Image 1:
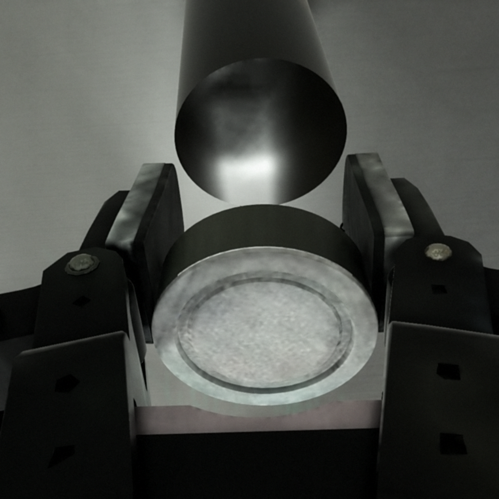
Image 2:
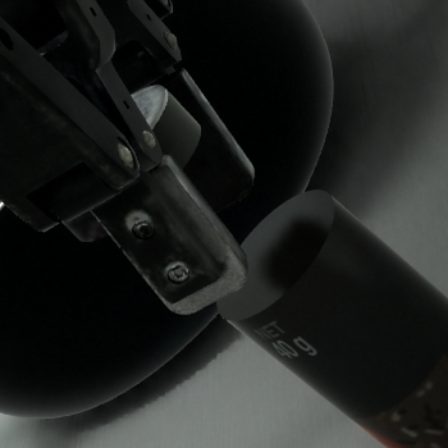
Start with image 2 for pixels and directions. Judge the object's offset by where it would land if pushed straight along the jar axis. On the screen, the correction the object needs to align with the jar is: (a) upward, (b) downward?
(a) upward
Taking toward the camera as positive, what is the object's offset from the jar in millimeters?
-6 mm
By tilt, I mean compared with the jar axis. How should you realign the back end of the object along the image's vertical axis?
Tilt it down
